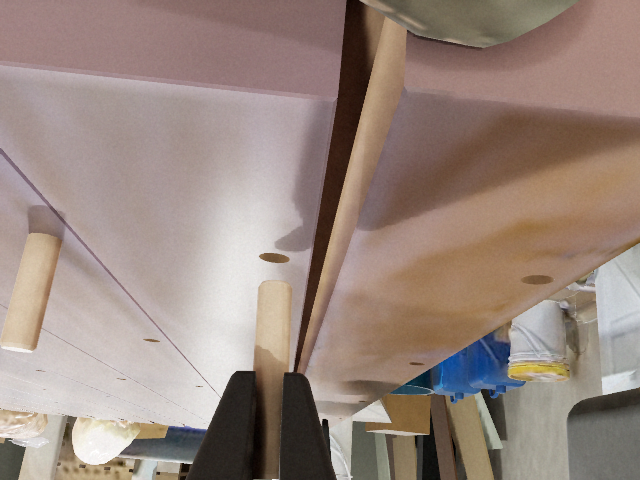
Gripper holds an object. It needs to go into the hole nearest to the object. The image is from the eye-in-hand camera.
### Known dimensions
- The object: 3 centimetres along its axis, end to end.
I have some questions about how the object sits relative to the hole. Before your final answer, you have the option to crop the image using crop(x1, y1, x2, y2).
crop(150, 220, 410, 480)
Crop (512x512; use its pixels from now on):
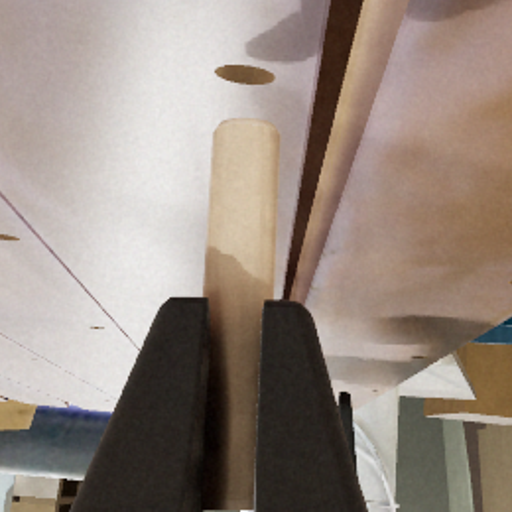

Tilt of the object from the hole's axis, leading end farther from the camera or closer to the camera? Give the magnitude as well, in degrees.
1 degree farther

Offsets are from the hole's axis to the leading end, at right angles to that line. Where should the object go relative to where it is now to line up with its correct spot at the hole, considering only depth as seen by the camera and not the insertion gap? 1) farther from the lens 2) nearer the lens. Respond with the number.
1

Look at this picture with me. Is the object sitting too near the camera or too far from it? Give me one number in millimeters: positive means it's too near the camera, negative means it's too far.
+2.9 mm

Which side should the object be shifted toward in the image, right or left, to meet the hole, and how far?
Left, 0.7 mm

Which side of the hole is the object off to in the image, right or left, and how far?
Right, 0.7 mm

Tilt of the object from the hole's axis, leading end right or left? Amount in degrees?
4 degrees left

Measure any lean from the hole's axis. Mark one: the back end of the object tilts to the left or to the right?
right

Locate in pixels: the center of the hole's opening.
[245, 74]

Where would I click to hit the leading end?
[247, 126]

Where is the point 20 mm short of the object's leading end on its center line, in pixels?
[234, 372]

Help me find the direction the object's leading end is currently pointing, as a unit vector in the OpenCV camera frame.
[0.02, -0.93, 0.36]

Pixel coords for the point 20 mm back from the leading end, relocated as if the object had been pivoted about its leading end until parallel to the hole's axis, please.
[218, 371]

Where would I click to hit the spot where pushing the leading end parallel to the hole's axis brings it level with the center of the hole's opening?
[254, 65]
